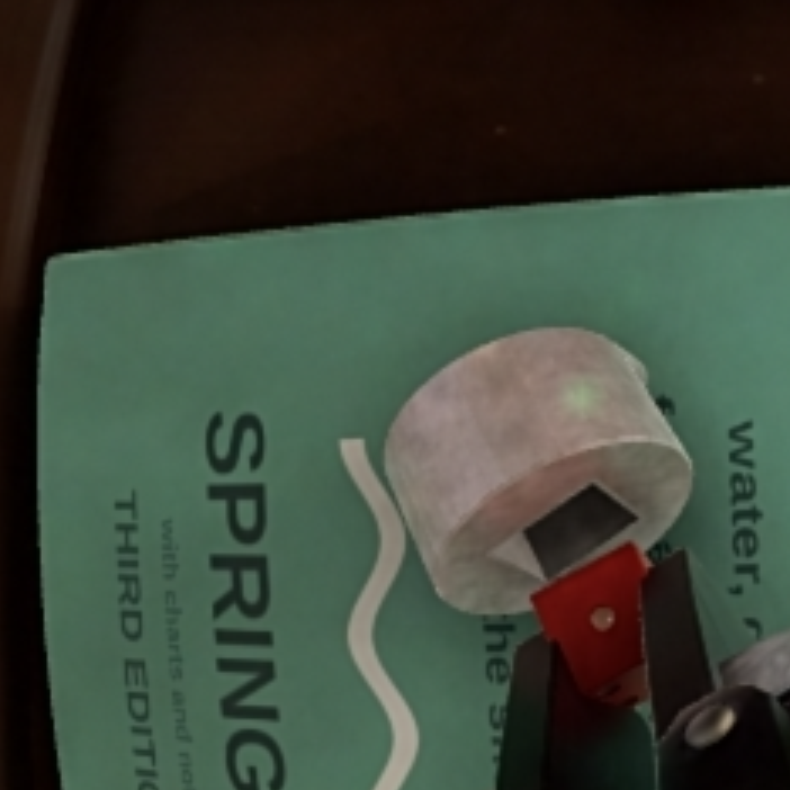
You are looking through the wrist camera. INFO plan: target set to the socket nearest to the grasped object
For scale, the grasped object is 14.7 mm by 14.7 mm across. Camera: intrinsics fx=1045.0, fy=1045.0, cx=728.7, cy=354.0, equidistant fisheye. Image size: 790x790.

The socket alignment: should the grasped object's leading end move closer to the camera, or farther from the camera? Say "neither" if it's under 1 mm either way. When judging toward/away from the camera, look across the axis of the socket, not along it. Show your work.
Leading end at (598, 584), socket at (568, 535)
Gap along the axis ≈ 7.2 mm
Pushed straight in, it lands at (574, 540)
Its miss has a component of 7.1 px farther from the camera
Scale that way ≈ 3.45 px/mm
Offset = 7.1 / 3.45 = 2.1 mm
Answer: Closer

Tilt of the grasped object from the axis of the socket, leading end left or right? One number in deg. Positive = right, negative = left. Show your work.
Leading end at (598, 584)
10 mm back along its center line: (629, 650)
If it were straight, that would be at (633, 648)
The difference has a component of 4.7 px left
At about 8.0 px/mm, that's 4.7 / 8.0 = 0.6 mm
Its rear end leans asin(0.6 / 10) = 3° that way, so its leading end points right
Answer: 3

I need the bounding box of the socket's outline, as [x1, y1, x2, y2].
[491, 482, 640, 582]

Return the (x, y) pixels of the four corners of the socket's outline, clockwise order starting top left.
(491, 552), (592, 482), (640, 518), (547, 582)

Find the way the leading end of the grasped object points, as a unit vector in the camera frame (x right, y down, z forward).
[-0.44, -0.73, 0.53]

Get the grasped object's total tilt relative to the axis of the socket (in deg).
3°
